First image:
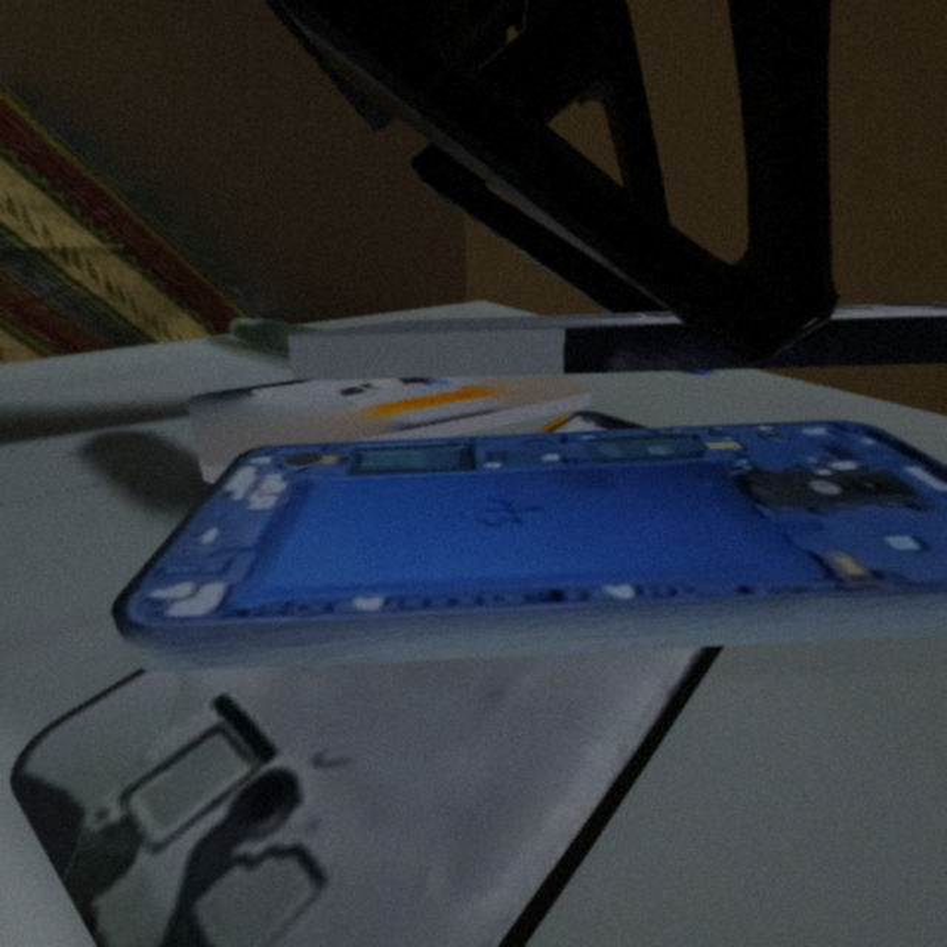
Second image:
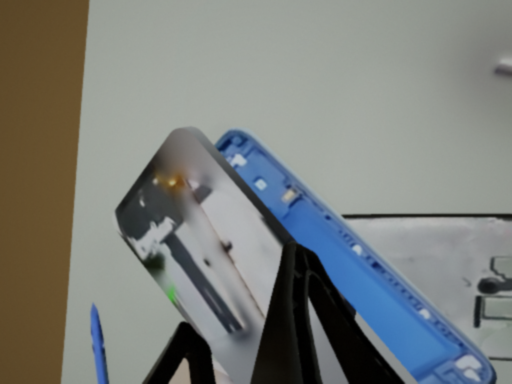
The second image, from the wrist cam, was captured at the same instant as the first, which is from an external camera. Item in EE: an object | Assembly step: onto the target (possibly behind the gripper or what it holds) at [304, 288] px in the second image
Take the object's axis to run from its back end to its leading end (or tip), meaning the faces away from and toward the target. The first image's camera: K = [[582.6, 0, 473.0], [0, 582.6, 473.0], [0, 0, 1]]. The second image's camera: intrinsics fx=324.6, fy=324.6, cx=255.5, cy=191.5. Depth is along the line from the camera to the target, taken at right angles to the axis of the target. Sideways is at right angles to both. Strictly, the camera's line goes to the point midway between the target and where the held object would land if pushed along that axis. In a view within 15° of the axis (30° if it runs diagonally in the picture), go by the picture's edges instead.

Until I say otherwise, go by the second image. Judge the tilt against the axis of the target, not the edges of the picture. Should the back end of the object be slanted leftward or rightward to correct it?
It should be slanted rightward.
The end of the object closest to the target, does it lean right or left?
It leans right.
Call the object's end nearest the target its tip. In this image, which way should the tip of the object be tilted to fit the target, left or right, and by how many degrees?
Left, 2 degrees
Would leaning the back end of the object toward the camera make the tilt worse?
No
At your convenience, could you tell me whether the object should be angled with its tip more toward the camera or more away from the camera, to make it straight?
Away
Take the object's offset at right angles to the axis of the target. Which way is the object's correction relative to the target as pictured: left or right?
Right
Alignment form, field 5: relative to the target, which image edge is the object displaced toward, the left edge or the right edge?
Left edge
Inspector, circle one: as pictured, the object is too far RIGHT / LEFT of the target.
Left
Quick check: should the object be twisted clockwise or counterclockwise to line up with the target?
counterclockwise
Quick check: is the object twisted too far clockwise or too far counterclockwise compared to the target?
clockwise
